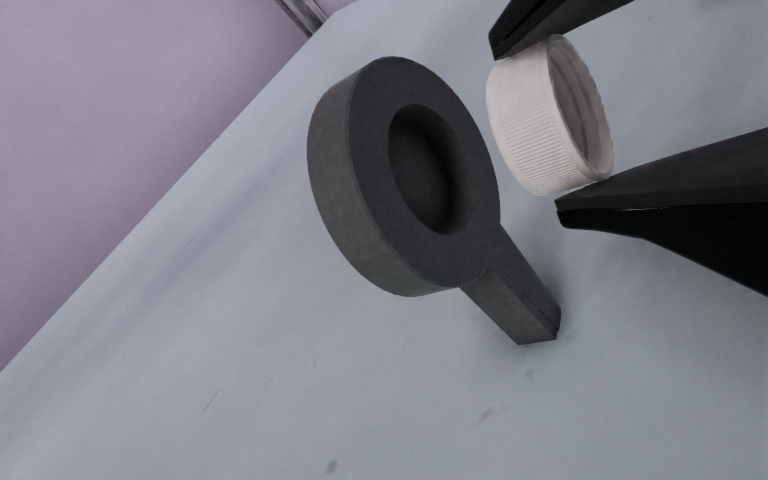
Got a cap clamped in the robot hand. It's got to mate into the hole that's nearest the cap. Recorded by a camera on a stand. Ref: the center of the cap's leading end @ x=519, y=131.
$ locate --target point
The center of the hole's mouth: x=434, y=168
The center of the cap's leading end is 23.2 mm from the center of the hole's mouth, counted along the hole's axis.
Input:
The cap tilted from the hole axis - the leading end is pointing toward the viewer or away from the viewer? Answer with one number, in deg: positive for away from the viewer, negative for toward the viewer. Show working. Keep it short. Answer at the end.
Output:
If it were straight, the cap would be seen about 65° from end-on
It's seen about 69° from end-on
Its tail end leans 69 - 65 = 4° away from the viewer, so its leading end points toward the viewer
Answer: -4
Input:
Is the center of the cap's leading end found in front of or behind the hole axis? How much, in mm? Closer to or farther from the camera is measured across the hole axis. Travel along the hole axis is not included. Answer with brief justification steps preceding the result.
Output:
Leading end at x=519, y=131, hole at x=434, y=168
Gap along the axis ≈ 23.2 mm
Pushed straight in, it lands at x=433, y=167
Its miss has a component of 0.3 px toward the viewer
Scale that way ≈ 2.35 px/mm
Offset = 0.3 / 2.35 = 0.1 mm
Answer: 0.1 mm in front
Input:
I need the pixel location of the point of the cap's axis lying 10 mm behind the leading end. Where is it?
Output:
x=564, y=113
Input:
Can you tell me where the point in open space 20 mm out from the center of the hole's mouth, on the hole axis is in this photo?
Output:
x=507, y=138
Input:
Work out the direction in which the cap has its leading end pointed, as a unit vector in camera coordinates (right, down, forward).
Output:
[-0.76, 0.25, 0.60]
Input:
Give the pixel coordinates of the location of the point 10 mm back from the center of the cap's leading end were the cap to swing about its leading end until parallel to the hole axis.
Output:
x=563, y=113
